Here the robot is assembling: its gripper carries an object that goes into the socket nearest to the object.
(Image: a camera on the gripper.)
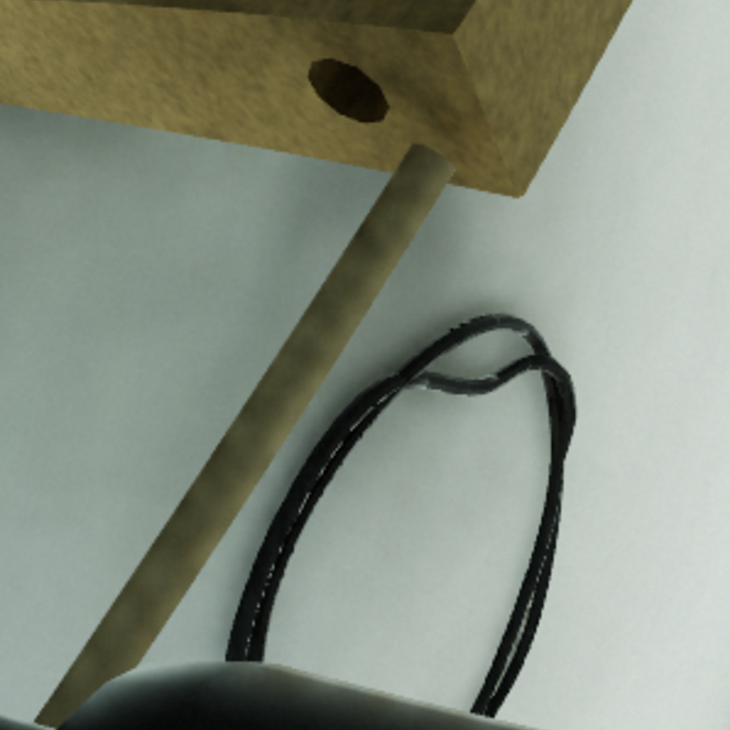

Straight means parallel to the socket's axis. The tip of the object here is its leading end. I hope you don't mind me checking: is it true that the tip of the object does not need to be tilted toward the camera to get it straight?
Yes
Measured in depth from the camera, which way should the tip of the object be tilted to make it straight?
Away from the camera
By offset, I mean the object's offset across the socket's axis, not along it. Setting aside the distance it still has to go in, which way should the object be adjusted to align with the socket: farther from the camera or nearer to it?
Farther
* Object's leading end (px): [433, 158]
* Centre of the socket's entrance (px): [347, 91]
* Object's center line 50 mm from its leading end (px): [106, 662]
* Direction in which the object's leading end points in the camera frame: [0.55, -0.84, 0.04]
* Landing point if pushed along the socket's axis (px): [452, 128]
